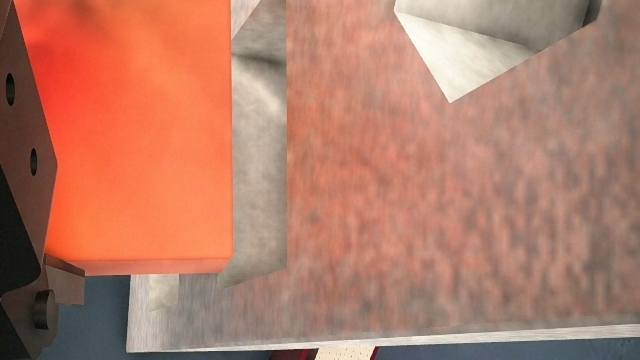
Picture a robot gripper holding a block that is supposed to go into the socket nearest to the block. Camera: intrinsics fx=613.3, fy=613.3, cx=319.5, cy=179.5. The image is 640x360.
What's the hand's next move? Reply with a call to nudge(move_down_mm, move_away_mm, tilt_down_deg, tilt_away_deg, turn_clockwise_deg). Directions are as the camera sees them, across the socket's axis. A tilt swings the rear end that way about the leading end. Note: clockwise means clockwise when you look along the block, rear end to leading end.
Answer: nudge(2.4, 3.9, -7, -13, -3)
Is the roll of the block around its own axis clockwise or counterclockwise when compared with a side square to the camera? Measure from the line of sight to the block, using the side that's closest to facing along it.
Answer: Counterclockwise
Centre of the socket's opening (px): [249, 138]
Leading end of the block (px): [228, 124]
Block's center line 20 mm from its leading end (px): [126, 121]
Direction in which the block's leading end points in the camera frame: [0.98, 0.01, 0.22]
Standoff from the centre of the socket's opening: 6 mm
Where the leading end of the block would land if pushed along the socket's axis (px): [256, 128]
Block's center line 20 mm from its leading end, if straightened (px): [127, 109]
